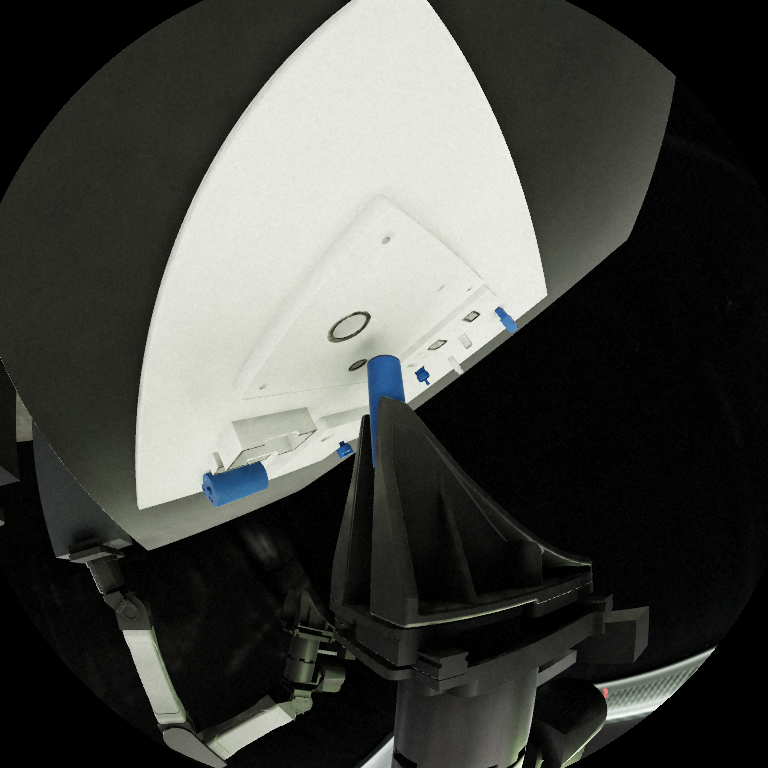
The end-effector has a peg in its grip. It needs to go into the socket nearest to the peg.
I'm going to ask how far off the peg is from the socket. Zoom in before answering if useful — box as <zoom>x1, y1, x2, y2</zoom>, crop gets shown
<zoom>290, 300, 420, 430</zoom>
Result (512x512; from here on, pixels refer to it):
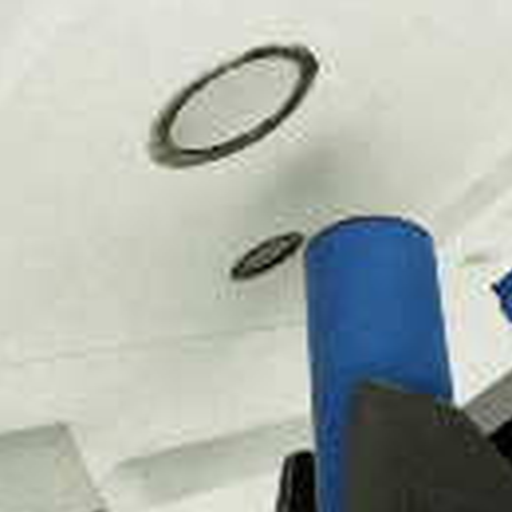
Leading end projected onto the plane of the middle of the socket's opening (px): [286, 119]
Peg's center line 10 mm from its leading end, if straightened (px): [412, 321]
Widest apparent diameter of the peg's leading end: 133 px
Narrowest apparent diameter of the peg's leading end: 75 px
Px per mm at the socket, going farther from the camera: 3.9
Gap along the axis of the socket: 0.020 m
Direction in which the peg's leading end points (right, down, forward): [-0.08, -0.86, 0.50]
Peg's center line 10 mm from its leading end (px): [375, 324]
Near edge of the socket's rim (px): [216, 77]

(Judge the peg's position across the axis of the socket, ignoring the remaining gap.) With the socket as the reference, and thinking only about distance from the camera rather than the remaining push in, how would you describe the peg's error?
Further from the camera than the target

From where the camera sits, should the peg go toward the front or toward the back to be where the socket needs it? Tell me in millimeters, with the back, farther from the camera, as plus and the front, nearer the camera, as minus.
-10 mm

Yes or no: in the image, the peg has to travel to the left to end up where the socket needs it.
Yes

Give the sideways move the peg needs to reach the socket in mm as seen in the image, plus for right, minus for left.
-4 mm

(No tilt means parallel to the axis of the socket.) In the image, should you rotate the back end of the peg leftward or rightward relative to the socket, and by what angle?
Rightward, 22.0°

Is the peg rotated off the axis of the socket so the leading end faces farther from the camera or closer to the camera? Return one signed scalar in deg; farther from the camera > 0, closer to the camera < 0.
19.3

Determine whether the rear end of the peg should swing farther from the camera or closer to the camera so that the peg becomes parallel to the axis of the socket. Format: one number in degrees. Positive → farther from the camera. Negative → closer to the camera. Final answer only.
19.3
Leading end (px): [368, 251]
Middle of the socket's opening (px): [236, 107]
